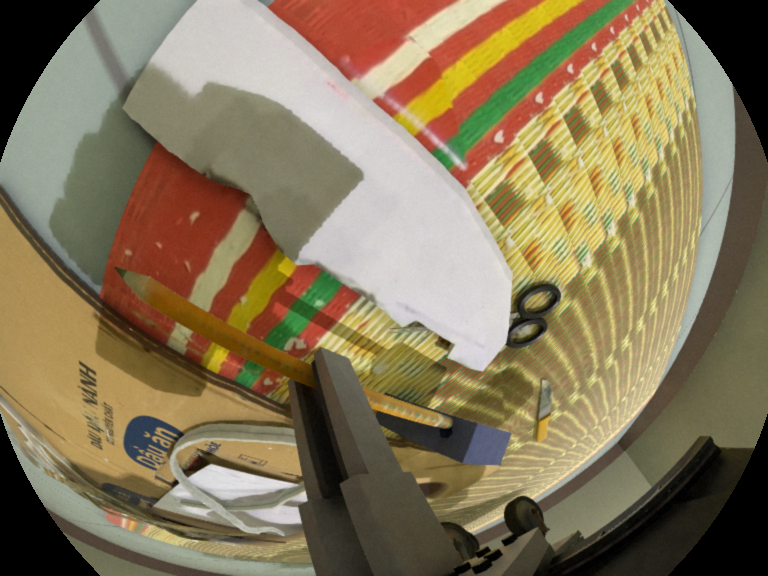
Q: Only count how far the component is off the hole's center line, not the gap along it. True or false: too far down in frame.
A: False

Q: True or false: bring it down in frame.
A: True

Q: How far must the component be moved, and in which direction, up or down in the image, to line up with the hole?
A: 5 mm down

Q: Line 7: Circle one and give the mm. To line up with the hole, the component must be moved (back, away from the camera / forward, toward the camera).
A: Back, away from the camera, 2 mm
